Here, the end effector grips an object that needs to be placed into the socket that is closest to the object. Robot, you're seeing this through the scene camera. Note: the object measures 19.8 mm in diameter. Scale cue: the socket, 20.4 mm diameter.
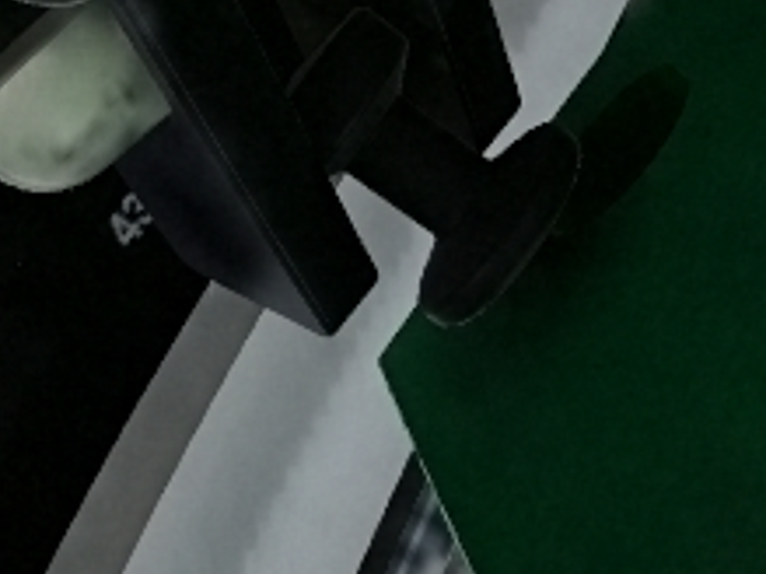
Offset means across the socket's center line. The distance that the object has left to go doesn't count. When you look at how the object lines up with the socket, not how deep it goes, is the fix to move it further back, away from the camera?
Yes
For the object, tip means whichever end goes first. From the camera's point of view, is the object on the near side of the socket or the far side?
The near side.
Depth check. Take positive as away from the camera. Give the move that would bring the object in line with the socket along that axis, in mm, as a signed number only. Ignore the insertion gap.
+6.8
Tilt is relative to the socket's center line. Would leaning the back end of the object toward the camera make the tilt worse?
No
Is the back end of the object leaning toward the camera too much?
No
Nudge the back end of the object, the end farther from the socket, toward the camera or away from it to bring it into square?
Toward the camera
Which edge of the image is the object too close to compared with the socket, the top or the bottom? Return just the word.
bottom
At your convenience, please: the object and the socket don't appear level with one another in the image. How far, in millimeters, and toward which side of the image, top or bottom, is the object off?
Toward the bottom, 11.9 mm
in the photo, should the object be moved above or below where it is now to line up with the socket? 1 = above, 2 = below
1
